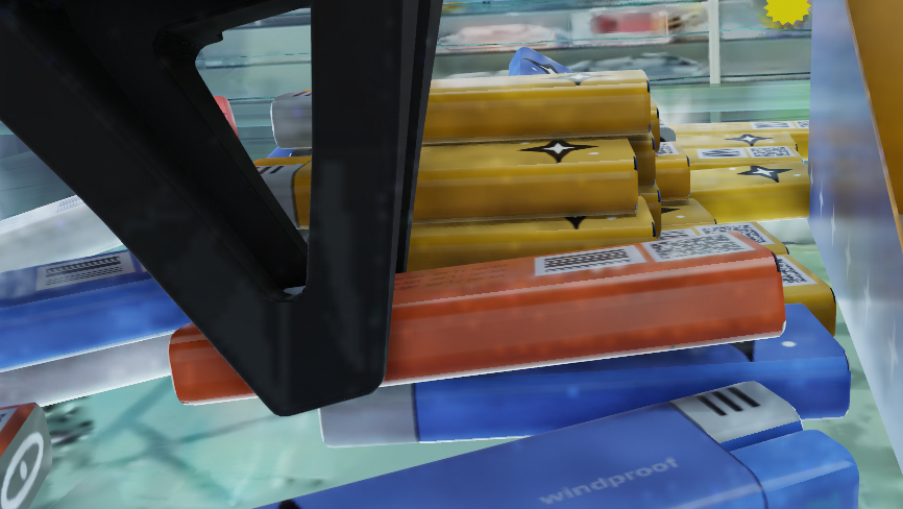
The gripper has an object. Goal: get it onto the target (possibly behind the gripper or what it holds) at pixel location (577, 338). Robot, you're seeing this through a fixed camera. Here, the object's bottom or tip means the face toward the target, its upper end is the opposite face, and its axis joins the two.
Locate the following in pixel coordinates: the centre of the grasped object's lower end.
(484, 354)
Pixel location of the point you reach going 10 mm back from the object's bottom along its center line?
(475, 287)
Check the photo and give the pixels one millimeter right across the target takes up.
6.0
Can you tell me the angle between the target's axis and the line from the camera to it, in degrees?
66 degrees
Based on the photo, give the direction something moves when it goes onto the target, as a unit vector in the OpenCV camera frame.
[0.06, 0.96, 0.26]
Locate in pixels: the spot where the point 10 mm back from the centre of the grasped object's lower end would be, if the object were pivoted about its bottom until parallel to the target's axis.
(479, 290)
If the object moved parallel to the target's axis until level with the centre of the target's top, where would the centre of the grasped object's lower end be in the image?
(486, 387)
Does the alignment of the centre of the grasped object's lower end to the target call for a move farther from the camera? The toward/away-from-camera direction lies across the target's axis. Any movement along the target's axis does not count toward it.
Yes
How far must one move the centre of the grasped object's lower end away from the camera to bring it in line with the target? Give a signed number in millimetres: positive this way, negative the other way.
15.8
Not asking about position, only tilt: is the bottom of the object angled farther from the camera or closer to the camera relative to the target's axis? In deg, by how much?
Closer, 9 degrees
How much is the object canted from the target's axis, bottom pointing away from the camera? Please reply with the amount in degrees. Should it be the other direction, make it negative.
-9
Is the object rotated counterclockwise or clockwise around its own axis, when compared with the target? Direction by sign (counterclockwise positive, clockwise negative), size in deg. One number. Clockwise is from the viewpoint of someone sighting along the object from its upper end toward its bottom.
0
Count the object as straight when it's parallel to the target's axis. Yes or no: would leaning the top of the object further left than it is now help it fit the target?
no
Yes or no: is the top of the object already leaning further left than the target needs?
yes
